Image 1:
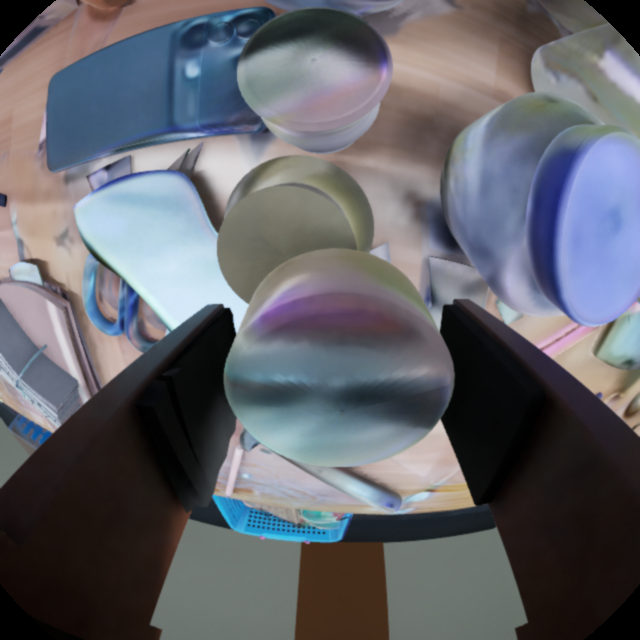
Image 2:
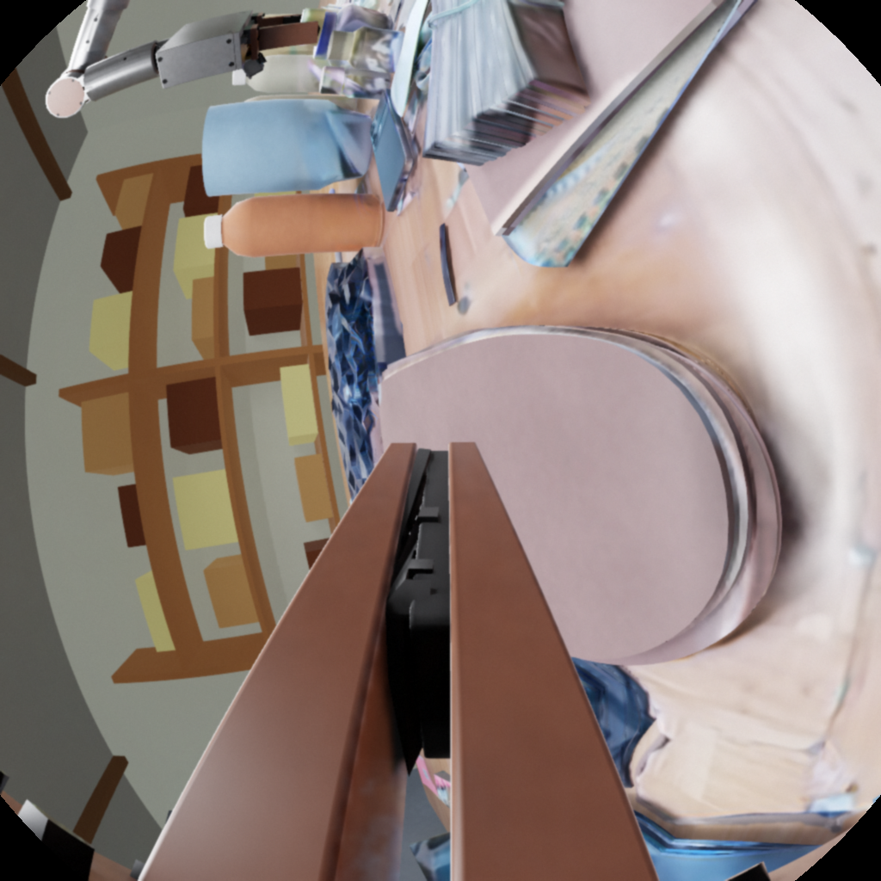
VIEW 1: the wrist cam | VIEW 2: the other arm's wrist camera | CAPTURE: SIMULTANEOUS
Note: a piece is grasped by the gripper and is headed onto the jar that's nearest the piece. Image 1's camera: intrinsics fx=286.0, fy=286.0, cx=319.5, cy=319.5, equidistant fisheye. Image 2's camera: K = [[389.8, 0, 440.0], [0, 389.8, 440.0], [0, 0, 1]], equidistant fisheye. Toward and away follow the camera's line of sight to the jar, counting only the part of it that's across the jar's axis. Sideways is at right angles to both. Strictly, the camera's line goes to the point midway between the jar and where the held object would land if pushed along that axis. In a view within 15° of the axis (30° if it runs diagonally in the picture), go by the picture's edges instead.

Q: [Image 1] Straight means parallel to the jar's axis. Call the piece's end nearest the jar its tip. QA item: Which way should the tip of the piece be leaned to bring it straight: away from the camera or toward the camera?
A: The tip should be leaned 2° away from the camera.
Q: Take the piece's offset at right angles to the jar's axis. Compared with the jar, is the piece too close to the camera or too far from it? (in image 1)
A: Too far
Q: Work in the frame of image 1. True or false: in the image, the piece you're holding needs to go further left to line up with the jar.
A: True
